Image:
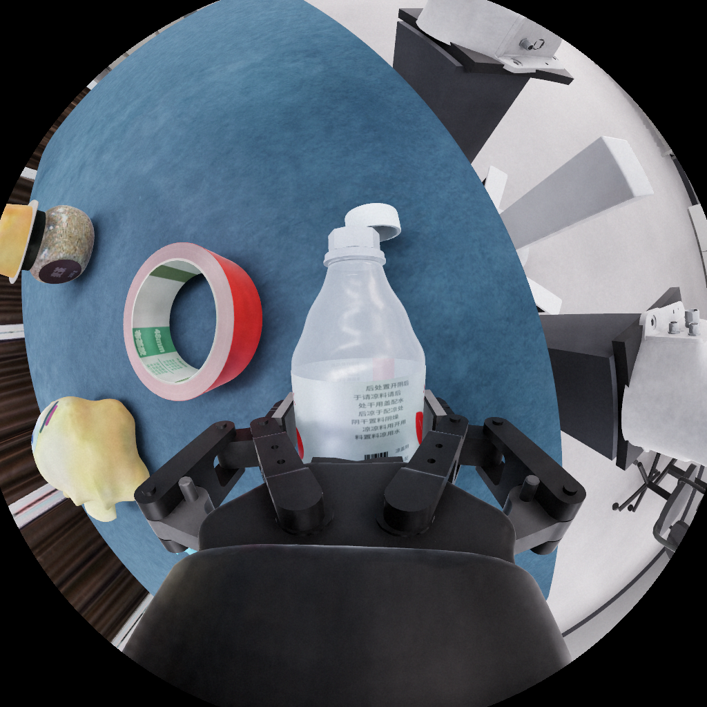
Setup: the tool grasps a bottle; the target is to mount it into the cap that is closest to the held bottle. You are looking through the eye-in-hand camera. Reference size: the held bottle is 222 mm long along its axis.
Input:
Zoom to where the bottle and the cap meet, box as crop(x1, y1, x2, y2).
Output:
crop(240, 170, 470, 400)
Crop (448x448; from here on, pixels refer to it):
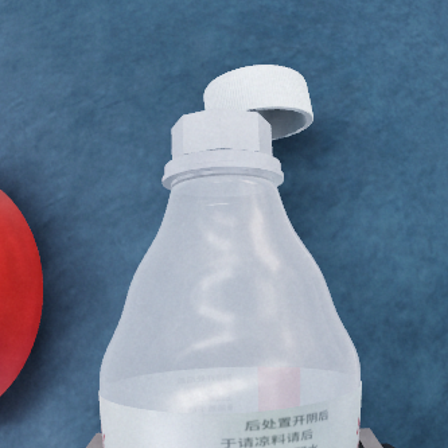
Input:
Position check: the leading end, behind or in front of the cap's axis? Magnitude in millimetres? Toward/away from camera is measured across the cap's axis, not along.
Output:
In front, 15.7 mm
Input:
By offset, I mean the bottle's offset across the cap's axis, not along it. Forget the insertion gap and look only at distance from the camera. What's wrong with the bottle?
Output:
Too close to the camera.
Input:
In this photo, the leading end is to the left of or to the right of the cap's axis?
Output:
Left
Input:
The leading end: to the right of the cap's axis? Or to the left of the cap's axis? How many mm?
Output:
Left, 11.1 mm
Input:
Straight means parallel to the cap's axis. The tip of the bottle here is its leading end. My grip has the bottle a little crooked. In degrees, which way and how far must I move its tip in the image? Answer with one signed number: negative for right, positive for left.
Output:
6°
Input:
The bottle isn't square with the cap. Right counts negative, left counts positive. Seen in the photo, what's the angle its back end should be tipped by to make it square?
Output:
-6°
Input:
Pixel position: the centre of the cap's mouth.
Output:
(261, 126)
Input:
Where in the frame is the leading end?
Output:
(221, 125)
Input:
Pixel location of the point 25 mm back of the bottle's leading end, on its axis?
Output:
(224, 215)
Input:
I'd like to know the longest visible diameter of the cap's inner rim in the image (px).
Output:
93 px
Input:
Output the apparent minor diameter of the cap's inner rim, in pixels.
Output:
30 px
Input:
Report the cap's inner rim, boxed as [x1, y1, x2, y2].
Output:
[214, 109, 306, 141]
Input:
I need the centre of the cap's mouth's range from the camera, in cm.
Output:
15.7 cm
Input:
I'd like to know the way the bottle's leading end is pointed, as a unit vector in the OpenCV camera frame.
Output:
[-0.03, -0.99, -0.11]
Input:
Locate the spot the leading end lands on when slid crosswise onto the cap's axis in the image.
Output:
(262, 137)
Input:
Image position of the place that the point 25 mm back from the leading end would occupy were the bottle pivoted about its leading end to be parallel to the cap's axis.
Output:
(233, 214)
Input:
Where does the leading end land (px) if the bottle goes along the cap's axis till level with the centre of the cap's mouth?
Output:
(219, 113)
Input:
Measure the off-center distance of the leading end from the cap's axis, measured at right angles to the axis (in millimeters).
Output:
19.2 mm
